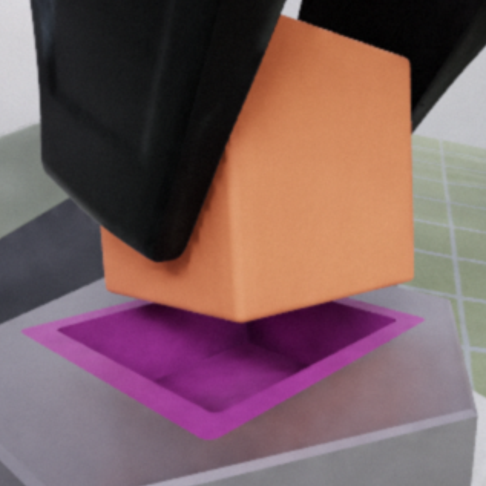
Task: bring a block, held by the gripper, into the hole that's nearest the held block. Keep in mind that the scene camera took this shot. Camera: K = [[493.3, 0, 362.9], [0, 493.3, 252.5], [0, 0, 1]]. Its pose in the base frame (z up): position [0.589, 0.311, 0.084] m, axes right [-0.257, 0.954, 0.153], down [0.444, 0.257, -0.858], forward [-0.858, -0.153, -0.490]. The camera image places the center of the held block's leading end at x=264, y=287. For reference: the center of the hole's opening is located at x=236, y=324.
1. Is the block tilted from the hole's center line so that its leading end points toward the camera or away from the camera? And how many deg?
Toward, 8 degrees

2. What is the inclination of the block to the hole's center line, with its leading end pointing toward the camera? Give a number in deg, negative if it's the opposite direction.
8

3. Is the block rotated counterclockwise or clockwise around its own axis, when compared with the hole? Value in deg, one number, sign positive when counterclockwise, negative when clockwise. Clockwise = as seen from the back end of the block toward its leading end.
-4

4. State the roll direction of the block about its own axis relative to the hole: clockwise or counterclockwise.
Clockwise

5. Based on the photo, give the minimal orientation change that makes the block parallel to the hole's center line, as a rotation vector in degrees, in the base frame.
[-5, 6, 0]

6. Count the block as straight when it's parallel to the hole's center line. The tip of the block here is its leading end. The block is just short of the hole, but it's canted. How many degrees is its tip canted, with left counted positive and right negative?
-2°

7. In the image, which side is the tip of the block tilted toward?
Right

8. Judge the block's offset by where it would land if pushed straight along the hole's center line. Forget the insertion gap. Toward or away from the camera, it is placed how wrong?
Too far away from the camera

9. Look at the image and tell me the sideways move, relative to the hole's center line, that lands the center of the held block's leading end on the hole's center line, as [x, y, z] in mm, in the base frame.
[3.3, -3.4, 0.2]

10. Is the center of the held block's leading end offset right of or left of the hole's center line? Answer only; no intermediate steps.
Right

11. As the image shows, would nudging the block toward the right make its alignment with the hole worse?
Yes

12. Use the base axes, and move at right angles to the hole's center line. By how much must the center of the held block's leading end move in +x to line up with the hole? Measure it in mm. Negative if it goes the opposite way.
3

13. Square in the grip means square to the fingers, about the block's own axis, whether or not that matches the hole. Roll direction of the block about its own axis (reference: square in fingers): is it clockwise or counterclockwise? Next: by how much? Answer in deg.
Clockwise, 10 degrees

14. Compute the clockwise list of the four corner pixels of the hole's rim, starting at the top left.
x=54, y=329, x=246, y=277, x=398, y=319, x=216, y=415

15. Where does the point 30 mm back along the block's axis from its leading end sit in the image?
x=255, y=95

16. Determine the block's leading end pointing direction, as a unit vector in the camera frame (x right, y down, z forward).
[0.02, 0.99, 0.11]

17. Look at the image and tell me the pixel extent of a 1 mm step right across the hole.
6.5

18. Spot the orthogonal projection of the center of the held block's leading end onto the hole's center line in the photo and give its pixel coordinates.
x=235, y=291

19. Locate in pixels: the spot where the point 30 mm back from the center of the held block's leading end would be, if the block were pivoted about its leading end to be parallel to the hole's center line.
x=262, y=92

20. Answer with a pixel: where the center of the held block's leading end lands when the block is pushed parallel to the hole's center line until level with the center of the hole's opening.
x=264, y=319
